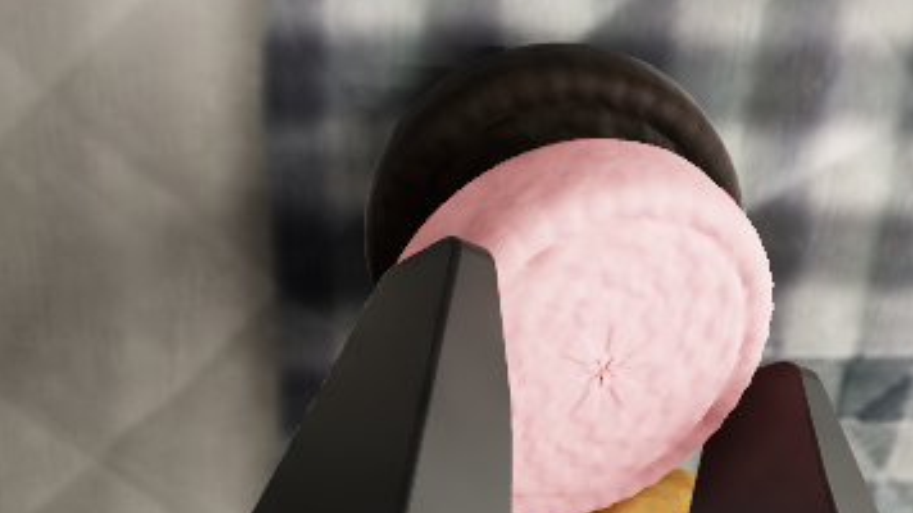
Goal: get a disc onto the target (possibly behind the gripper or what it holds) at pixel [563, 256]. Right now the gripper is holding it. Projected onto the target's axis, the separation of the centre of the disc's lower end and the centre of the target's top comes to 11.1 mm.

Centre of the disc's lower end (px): (557, 312)
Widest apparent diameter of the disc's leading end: 397 px
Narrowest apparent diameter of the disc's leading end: 290 px
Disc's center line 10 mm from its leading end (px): (602, 370)
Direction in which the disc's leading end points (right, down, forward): [-0.42, -0.53, 0.73]
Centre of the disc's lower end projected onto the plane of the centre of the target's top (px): (543, 262)
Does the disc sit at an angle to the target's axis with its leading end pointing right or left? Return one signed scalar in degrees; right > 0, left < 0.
-14.6
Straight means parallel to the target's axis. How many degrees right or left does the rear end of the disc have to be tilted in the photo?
14.6° left.
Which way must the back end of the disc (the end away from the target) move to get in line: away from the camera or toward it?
Toward it
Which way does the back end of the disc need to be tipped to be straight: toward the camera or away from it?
The back end needs to be tipped toward the camera.
